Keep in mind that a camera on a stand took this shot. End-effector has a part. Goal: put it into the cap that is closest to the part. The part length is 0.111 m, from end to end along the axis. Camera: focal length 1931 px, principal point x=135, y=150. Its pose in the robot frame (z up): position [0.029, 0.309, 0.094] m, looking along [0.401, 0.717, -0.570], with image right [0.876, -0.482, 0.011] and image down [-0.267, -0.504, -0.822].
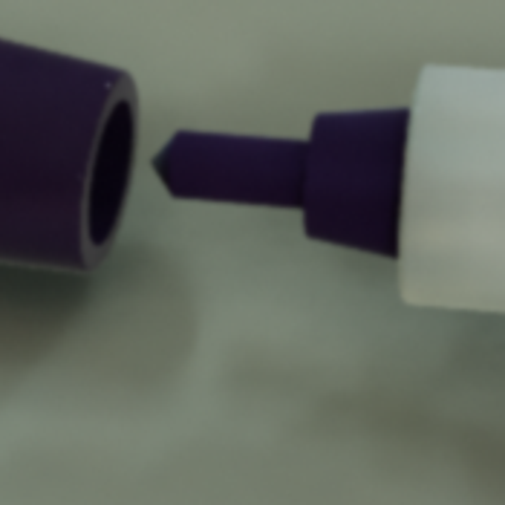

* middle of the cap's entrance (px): x=111, y=172
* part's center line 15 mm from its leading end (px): x=355, y=178
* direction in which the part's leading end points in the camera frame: [-0.97, -0.08, 0.22]
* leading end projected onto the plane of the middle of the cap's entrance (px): x=103, y=153

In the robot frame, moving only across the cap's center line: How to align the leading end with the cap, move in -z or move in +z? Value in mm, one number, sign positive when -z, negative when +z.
3.2

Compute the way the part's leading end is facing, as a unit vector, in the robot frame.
[-0.74, 0.67, -0.07]

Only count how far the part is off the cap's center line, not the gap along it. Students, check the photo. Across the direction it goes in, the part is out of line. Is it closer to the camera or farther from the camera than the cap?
Closer

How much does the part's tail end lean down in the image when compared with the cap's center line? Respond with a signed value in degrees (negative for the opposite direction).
-5.7

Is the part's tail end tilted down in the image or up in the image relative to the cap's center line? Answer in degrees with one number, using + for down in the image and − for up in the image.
-5.7

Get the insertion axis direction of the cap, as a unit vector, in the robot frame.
[-0.70, 0.71, 0.01]
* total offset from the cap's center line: 3.8 mm
